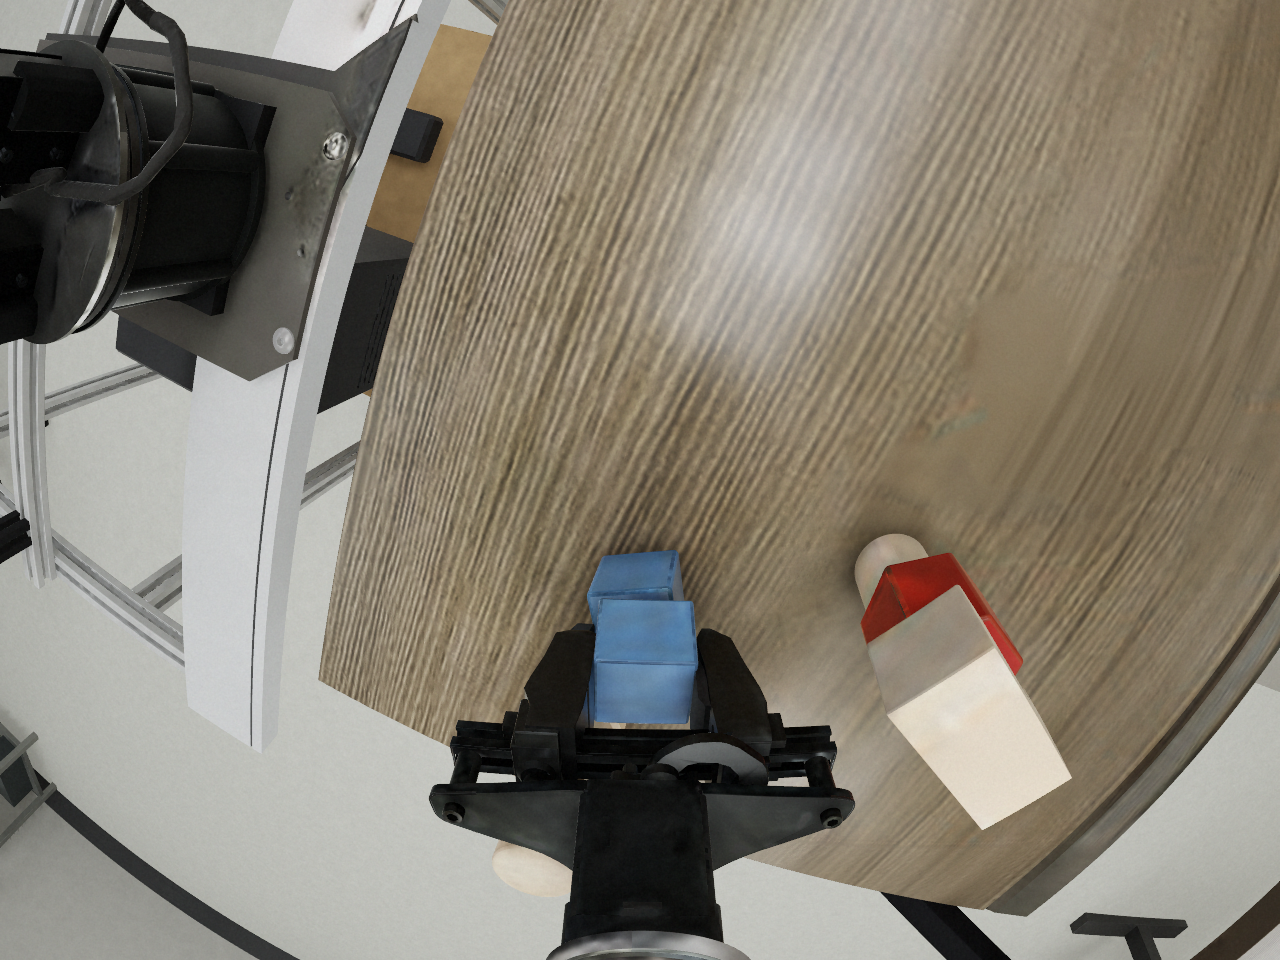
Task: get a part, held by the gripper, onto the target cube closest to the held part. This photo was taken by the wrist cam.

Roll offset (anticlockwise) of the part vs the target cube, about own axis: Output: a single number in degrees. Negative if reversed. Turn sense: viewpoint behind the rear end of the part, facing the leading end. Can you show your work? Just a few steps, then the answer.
Across its leading end, its midline runs from (598, 630) to (689, 633)
Matched to the target cube, that would run from (599, 636) to (689, 626)
So it's rolled about 12° clockwise
Answer: -12
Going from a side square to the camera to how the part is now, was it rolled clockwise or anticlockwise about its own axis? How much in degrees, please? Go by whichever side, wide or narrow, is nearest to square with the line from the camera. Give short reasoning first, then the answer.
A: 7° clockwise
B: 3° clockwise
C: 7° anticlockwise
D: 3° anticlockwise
Across its leading end, its midline runs from (598, 630) to (689, 633)
Square to the camera, that would run from (598, 631) to (689, 631)
So it's rolled about 3° clockwise
Answer: B
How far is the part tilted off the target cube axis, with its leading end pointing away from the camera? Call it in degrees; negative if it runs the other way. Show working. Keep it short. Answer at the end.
If it were straight, the part would be seen about 35° from end-on
It's seen about 45° from end-on
Its rear end leans 45 - 35 = 10° further from the camera, so its leading end points nearer to the camera
Answer: -10
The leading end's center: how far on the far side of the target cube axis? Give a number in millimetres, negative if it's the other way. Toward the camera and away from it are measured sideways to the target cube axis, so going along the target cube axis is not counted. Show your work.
Leading end at (644, 631), target cube at (634, 629)
Gap along the axis ≈ 7.1 mm
Pushed straight on, it lands at (646, 620)
Its miss has a component of 12.0 px nearer to the camera
Scale that way ≈ 2.44 px/mm
Offset = 12.0 / 2.44 = 4.9 mm
Answer: -4.9
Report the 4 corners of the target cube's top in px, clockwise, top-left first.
(584, 593), (671, 587), (682, 663), (601, 667)
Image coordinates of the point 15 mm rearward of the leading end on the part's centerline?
(643, 666)
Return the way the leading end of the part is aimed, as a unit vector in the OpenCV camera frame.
[0.01, -0.53, 0.85]
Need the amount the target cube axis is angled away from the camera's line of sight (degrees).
35°
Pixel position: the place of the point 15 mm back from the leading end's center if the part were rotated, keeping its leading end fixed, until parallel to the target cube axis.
(638, 658)
